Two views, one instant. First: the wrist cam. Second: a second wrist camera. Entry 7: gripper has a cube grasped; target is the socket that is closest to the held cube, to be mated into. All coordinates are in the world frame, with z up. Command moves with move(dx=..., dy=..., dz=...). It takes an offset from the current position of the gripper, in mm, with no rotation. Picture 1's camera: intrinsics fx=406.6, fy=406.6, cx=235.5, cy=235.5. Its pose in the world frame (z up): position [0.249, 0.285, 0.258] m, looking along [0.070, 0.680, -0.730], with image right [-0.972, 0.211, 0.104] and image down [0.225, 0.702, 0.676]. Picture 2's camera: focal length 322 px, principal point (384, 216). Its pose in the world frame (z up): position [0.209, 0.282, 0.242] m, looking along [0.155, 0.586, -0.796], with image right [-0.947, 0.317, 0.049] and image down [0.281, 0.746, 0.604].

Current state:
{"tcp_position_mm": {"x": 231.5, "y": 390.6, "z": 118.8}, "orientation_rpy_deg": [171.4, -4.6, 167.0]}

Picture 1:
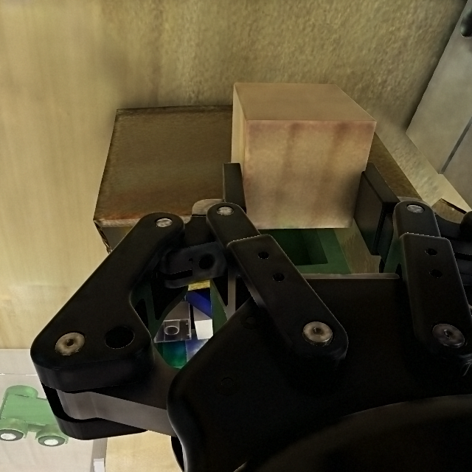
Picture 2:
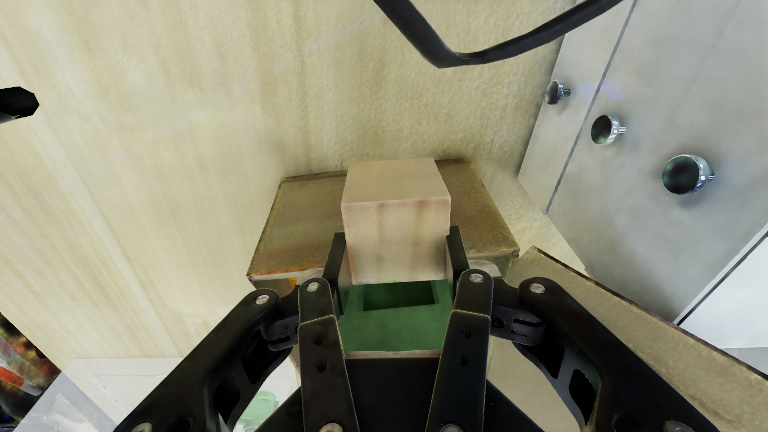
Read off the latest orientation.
[171.4, -4.6, 167.0]

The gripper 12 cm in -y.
move(dx=0.0, dy=-120.0, dz=0.0)
